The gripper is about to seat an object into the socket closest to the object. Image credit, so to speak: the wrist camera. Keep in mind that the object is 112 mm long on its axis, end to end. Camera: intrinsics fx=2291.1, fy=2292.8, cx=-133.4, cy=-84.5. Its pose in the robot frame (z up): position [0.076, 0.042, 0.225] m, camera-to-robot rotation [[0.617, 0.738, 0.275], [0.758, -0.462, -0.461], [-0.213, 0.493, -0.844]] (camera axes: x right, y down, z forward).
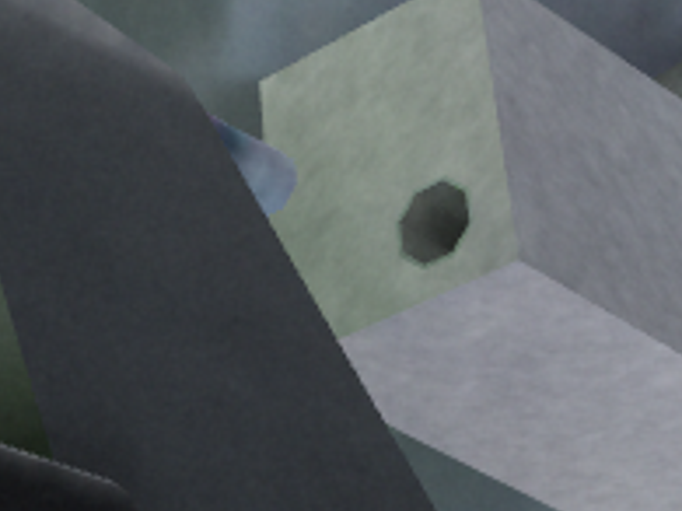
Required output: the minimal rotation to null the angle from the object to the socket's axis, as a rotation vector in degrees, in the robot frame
[-1, 2, -3]

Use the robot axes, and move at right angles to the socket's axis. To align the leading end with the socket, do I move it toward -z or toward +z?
-z
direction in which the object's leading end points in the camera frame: [0.80, 0.42, 0.43]
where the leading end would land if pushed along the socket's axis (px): [431, 274]
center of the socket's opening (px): [434, 222]

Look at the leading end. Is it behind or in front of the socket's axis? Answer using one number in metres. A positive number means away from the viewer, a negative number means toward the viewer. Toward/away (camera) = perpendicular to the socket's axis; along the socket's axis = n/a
-0.0023
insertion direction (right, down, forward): [0.76, 0.44, 0.48]
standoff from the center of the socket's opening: 0.0166 m
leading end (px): [272, 184]

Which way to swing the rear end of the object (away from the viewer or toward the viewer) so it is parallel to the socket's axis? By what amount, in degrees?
toward, 3 degrees

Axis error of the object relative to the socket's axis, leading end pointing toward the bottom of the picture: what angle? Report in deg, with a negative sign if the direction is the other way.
-2
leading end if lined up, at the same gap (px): [277, 131]
